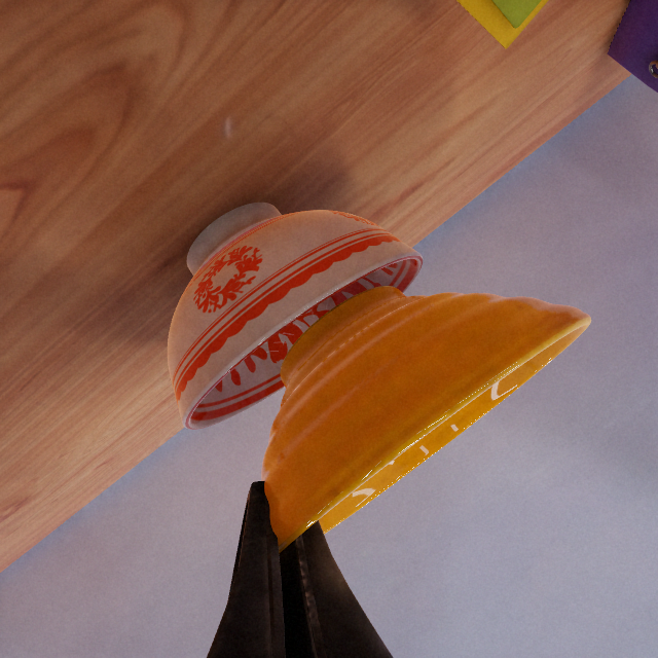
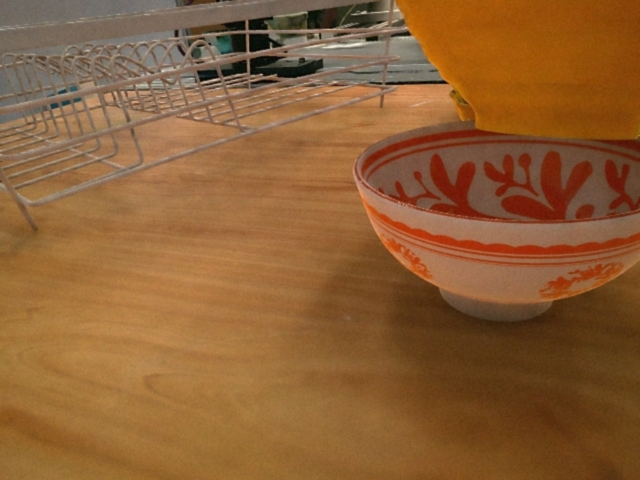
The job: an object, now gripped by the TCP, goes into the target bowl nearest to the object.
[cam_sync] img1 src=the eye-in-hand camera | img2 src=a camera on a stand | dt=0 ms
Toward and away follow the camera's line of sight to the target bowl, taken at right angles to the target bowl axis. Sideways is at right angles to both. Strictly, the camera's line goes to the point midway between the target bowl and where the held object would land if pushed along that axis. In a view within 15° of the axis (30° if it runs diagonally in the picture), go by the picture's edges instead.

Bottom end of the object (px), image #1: (342, 338)
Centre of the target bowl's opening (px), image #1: (311, 347)
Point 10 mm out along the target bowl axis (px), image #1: (325, 367)
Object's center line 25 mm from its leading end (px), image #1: (382, 390)
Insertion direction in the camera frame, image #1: [-0.58, -0.79, 0.18]
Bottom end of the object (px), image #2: (551, 132)
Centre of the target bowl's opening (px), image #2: (506, 157)
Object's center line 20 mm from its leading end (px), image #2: (561, 76)
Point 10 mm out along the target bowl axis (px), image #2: (508, 131)
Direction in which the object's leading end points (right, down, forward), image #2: [-0.04, 0.95, 0.30]
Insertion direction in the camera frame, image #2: [0.09, 0.88, 0.46]
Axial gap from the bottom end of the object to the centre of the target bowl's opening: 6.7 mm
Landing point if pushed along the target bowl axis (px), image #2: (549, 149)
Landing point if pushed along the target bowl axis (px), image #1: (332, 324)

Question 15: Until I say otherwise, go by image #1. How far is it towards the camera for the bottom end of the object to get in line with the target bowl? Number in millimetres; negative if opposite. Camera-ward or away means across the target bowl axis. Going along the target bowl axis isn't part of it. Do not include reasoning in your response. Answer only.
-14.7

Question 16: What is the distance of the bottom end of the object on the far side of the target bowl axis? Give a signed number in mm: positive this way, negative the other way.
-14.7

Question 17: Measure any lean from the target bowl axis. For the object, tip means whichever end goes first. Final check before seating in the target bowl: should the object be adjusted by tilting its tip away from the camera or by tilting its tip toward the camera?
It should be adjusted by tilting its tip 12° toward the camera.

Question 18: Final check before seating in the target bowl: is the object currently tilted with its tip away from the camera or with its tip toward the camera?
It is tilted with its tip 12° away from the camera.

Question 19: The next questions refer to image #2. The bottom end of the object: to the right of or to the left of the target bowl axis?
Right

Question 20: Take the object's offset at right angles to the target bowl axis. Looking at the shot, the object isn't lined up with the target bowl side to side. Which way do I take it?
Left

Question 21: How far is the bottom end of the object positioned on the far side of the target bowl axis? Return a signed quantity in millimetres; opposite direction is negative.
12.3

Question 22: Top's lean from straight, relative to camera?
12° away from the camera.

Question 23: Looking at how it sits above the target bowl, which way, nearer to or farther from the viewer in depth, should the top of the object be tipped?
Toward the viewer
